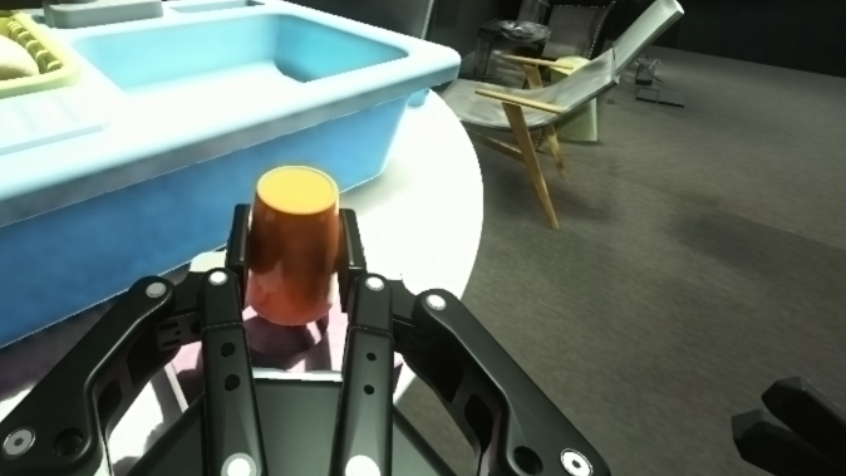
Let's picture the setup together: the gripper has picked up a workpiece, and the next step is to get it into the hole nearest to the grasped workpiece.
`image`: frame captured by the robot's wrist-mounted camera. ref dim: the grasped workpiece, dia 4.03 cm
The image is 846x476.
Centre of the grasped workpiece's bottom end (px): (290, 286)
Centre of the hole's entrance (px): (280, 312)
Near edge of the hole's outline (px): (277, 355)
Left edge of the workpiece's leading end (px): (244, 283)
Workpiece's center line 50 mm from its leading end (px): (297, 193)
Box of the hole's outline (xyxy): [231, 276, 328, 356]
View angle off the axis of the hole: 40.3°
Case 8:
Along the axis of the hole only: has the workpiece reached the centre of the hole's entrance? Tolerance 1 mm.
No
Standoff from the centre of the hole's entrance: 17 mm
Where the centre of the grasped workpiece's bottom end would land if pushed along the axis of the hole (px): (288, 313)
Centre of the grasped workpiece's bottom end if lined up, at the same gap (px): (281, 286)
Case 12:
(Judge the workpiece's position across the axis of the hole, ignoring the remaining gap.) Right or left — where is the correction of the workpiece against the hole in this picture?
Left
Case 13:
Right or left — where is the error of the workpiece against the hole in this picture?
Right
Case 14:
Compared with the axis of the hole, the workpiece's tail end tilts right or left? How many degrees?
Right, 0.6°
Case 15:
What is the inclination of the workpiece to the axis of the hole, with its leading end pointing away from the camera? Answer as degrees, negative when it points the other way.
+1.4
